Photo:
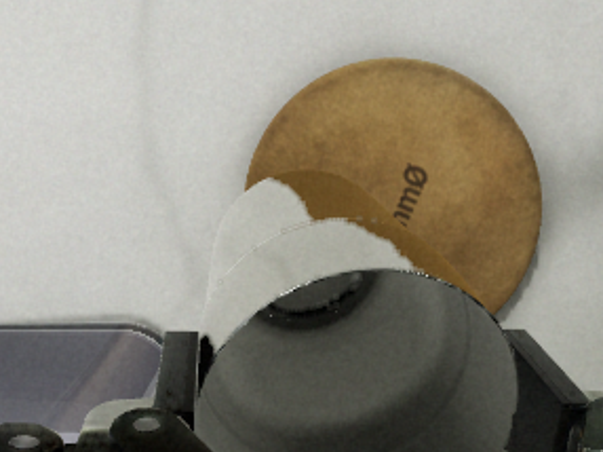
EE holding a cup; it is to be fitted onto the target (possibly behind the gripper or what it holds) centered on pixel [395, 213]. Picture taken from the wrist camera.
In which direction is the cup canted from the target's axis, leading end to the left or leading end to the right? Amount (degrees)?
left, 10°

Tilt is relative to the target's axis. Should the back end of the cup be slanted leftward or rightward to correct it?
It should be slanted leftward.

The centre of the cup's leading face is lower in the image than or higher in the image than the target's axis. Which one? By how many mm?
lower, 10.8 mm

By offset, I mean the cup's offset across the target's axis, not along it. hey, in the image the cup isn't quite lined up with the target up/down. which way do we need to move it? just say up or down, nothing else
up

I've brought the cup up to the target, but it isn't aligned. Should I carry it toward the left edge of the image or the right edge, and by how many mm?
The right edge, 30.1 mm

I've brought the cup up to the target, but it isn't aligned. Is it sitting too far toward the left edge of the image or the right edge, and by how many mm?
The left edge, 30.1 mm

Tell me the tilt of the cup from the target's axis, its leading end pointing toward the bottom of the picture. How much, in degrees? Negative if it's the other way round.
-6

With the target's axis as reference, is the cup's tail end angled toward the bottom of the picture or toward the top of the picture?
down

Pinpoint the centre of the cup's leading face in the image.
(300, 249)

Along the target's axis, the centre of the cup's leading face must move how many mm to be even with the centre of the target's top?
Unclear from nearly end-on: about 0 to 21 mm. A look from the side would help.

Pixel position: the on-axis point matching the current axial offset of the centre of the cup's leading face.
(397, 220)

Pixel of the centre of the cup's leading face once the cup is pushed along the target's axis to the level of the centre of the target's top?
(302, 241)

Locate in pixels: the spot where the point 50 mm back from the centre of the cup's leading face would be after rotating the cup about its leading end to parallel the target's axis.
(290, 299)
